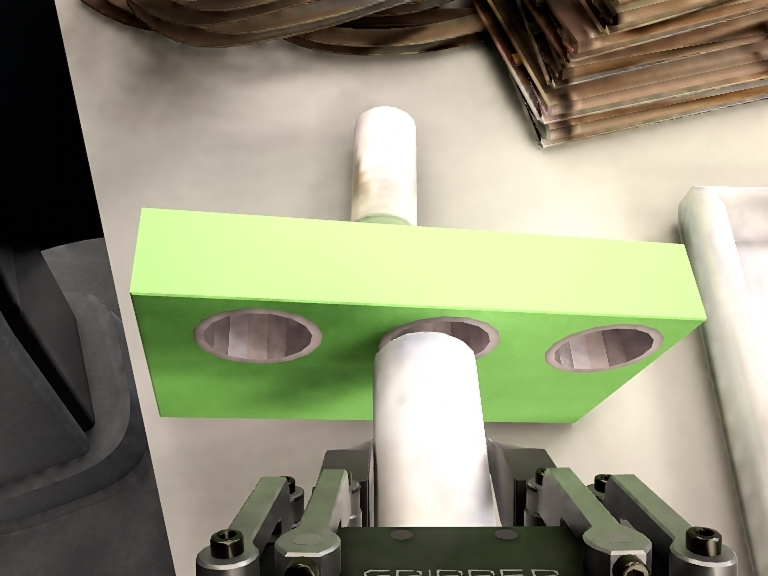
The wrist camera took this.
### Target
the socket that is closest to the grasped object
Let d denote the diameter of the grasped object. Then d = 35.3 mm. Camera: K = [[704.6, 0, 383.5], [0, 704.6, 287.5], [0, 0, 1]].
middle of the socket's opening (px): (439, 344)
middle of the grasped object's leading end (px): (423, 358)
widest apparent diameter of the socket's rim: 102 px
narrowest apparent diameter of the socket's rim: 42 px
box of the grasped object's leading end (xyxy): [374, 328, 473, 385]
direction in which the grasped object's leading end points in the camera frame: [-0.02, -0.76, 0.65]
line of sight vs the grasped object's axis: 55 degrees
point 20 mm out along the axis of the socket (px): (444, 396)
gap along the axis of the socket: 7.4 mm
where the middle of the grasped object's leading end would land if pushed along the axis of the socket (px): (422, 339)
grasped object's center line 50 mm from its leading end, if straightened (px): (436, 504)
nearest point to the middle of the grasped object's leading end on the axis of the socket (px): (440, 363)
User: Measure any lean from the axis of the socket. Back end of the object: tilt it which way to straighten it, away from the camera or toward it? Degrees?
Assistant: Away from the camera, 11°
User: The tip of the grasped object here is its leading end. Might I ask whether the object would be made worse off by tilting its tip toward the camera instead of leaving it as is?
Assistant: No
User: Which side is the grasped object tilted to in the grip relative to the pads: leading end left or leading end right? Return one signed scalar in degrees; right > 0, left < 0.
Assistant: -1
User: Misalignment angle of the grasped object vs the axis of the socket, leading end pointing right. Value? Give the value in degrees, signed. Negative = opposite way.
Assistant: 1
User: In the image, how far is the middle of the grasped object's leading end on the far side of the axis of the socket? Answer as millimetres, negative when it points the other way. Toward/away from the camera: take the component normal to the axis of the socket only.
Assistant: -5.1
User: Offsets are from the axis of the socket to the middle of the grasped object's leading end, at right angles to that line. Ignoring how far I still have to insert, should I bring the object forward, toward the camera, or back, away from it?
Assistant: I should bring it back.
